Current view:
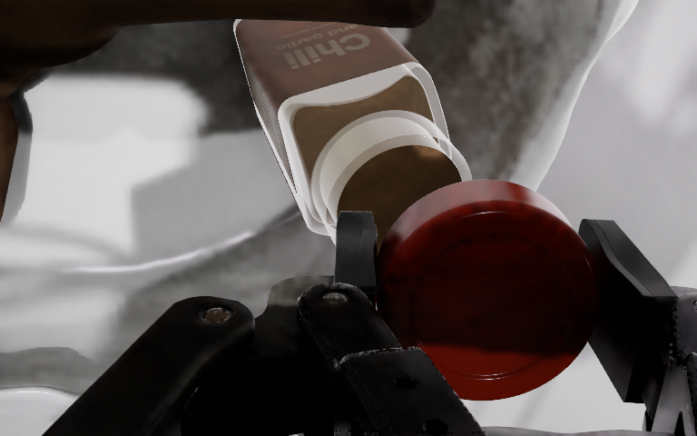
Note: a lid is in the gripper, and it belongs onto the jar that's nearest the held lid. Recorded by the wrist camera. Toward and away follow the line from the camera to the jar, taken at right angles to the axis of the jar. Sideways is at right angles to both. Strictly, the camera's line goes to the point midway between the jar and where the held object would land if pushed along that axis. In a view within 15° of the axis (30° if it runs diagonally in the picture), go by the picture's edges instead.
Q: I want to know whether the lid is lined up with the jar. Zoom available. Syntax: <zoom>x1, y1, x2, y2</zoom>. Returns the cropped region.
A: <zoom>210, 10, 630, 430</zoom>
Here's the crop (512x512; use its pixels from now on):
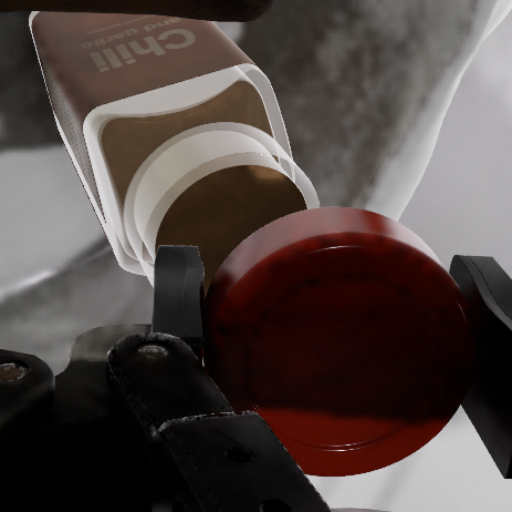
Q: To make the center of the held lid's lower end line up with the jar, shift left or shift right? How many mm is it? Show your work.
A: Leading end at (326, 325), jar at (233, 238)
Gap along the axis ≈ 32.2 mm
Pushed straight on, it lands at (260, 234)
Its miss has a component of 23.8 px right
Scale that way ≈ 4.95 px/mm
Offset = 23.8 / 4.95 = 4.8 mm
=> Left, 4.8 mm
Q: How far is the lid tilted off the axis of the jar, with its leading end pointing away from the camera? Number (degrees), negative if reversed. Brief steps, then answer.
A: Leading end at (326, 325)
10 mm back along its center line: (336, 350)
If it were straight, that would be at (351, 360)
The difference has a component of 13.7 px closer to the camera
At about 4.22 px/mm, that's 13.7 / 4.22 = 3.2 mm
Its rear end leans asin(3.2 / 10) = 19° that way, so its leading end points farther from the camera
=> +19
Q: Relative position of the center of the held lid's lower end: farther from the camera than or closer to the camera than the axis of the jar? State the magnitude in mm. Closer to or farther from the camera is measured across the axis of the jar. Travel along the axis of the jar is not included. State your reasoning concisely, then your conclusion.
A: Leading end at (326, 325), jar at (233, 238)
Gap along the axis ≈ 32.2 mm
Pushed straight on, it lands at (260, 234)
Its miss has a component of 12.5 px farther from the camera
Scale that way ≈ 3.93 px/mm
Offset = 12.5 / 3.93 = 3.2 mm
=> Farther, 3.2 mm
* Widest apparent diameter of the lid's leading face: 255 px
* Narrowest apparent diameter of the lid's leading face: 225 px
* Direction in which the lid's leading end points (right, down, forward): [-0.01, -0.34, 0.94]
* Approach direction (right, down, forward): [-0.28, -0.51, 0.81]
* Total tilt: 20°
